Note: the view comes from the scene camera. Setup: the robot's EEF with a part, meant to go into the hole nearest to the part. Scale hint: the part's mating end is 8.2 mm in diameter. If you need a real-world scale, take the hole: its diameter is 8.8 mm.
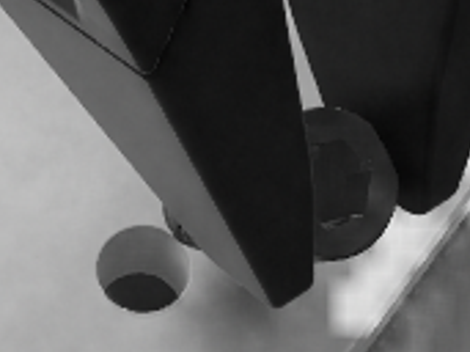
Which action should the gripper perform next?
Swing the part's upper end 20° to the left and 14° away from the viewer, pivoting on its bottom. Shift the part 0.0047 m to the left and 0.0047 m toward the viewer. Then slide it straight in.

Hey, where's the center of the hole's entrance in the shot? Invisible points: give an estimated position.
(144, 268)

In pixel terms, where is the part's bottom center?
(202, 209)

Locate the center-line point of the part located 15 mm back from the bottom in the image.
(266, 196)

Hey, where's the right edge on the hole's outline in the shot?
(189, 275)

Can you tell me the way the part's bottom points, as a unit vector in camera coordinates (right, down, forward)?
[-0.53, 0.10, 0.84]

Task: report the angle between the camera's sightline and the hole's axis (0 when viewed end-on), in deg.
20

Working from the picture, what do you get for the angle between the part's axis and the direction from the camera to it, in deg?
23

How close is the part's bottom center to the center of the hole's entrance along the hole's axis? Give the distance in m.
0.0063 m

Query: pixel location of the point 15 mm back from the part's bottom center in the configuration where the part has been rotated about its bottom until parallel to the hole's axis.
(214, 146)

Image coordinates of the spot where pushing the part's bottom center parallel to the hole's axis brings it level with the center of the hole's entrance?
(197, 232)
